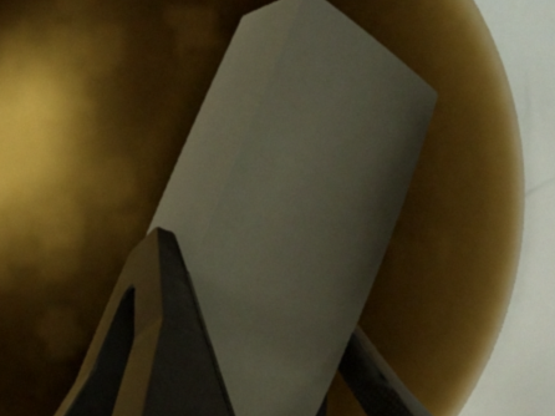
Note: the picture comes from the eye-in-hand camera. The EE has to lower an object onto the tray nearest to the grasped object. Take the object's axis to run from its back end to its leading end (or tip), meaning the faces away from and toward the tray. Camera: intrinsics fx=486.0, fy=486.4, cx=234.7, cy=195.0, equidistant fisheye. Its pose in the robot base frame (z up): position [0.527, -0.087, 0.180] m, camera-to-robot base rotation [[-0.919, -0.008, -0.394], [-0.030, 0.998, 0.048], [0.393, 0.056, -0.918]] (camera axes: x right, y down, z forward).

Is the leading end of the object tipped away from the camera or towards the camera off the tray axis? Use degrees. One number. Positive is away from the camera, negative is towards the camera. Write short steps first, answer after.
If it were straight, the object would be seen about 25° from end-on
It's seen about 31° from end-on
Its back end leans 31 - 25 = 6° away from the camera, so its leading end points towards the camera
So: -6
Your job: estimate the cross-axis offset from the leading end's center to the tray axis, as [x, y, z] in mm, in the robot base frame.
[7.3, 2.4, 0.0]
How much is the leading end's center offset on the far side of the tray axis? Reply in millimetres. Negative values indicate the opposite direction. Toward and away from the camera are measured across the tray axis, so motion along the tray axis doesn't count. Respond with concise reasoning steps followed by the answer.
Leading end at x=244, y=215, tray at x=213, y=222
Gap along the axis ≈ 5.7 mm
Pushed straight on, it lands at x=236, y=214
Its miss has a component of 20.5 px away from the camera
Scale that way ≈ 3.16 px/mm
Offset = 20.5 / 3.16 = 6.5 mm
So: 6.5
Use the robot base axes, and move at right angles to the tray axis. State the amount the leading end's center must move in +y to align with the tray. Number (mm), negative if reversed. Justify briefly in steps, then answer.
Move down in the image ≈ 4.2 mm, along [0.25, 0.97, 0.00]
Move away from the camera ≈ -6.5 mm, along [-0.97, 0.25, 0.00]
y: 4.2 × 0.97 + -6.5 × 0.25 = 2.4 mm
So: 2.4
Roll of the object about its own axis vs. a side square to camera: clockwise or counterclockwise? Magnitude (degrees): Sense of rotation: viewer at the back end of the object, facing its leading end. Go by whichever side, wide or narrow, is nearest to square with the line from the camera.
11° clockwise
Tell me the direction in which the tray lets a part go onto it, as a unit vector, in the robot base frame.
[0.00, 0.00, -1.00]
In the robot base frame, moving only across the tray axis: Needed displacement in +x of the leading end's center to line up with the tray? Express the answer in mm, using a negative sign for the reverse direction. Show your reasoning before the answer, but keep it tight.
Move down in the image ≈ 4.2 mm, along [0.25, 0.97, 0.00]
Move away from the camera ≈ -6.5 mm, along [-0.97, 0.25, 0.00]
x: 4.2 × 0.25 + -6.5 × -0.97 = 7.4 mm
So: 7.4
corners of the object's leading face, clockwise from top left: x=246, y=8, x=367, y=100, x=242, y=403, x=86, y=362
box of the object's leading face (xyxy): [86, 8, 367, 403]
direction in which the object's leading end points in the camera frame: [-0.49, -0.08, 0.87]
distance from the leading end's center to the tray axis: 7.7 mm
